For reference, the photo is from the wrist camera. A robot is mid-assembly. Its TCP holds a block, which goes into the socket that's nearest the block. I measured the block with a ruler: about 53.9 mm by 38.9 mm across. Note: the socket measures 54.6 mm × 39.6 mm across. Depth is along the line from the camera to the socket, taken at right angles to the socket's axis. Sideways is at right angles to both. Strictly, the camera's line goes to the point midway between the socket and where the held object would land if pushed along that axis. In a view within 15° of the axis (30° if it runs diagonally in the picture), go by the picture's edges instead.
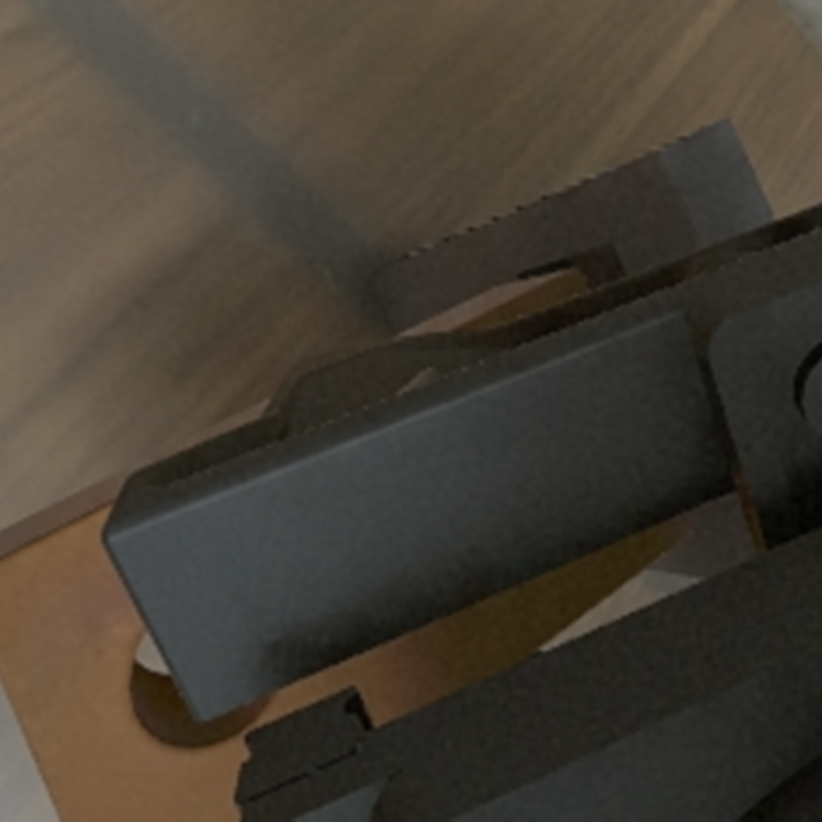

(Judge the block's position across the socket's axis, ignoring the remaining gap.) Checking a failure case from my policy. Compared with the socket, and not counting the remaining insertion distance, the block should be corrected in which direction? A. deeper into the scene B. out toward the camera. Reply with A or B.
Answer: A
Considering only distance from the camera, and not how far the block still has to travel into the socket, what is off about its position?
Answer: It is too close to the camera
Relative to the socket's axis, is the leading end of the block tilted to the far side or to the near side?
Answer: Near side
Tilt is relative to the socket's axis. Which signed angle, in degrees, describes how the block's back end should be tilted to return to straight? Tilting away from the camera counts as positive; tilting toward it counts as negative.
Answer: -6°
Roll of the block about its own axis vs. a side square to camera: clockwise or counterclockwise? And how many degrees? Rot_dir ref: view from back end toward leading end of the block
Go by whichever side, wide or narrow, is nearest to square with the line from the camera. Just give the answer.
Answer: 14 degrees clockwise
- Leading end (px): [590, 396]
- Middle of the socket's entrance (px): [612, 376]
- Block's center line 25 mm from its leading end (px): [486, 459]
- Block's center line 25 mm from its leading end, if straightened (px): [493, 462]
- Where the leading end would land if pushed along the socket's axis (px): [623, 374]
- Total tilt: 6 degrees
